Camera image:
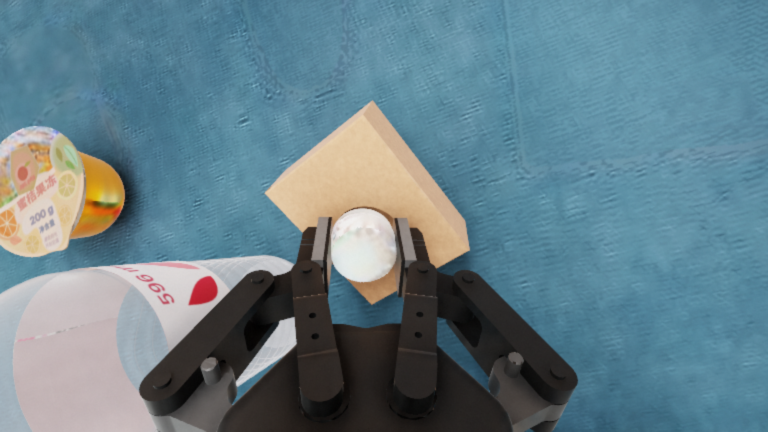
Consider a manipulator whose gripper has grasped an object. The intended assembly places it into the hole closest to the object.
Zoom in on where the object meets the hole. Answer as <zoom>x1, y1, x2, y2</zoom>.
<zoom>300, 160, 470, 330</zoom>
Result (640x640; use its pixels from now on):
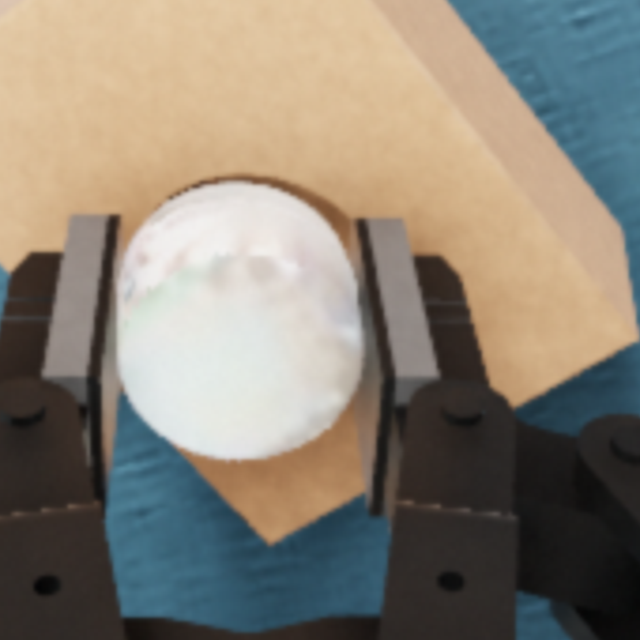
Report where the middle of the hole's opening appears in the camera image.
[255, 291]
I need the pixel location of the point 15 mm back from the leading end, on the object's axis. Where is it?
[239, 342]
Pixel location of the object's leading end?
[236, 286]
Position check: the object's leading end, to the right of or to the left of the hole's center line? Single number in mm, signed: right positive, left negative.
-2.8
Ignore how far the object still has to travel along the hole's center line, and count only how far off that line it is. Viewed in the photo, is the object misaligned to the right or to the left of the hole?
Left
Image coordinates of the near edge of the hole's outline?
[288, 180]
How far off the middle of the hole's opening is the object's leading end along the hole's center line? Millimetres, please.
13.8 mm
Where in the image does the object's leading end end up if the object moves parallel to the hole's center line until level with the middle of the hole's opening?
[251, 237]
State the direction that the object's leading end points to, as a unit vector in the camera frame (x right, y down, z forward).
[-0.08, -0.43, 0.90]
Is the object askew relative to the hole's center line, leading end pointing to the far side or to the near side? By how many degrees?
far side, 5.2°
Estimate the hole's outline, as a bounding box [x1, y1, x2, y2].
[128, 175, 384, 398]
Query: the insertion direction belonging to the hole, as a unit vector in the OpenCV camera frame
[0.11, -0.46, 0.88]
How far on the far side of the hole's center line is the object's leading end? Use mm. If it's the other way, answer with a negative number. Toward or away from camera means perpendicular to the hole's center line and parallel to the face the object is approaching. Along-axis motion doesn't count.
-8.5
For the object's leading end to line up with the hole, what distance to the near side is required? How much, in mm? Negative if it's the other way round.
-8.5
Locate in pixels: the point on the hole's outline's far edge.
[225, 393]
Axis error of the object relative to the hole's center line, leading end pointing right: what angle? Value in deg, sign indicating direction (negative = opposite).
-9.7
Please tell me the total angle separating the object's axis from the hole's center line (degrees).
11.0°
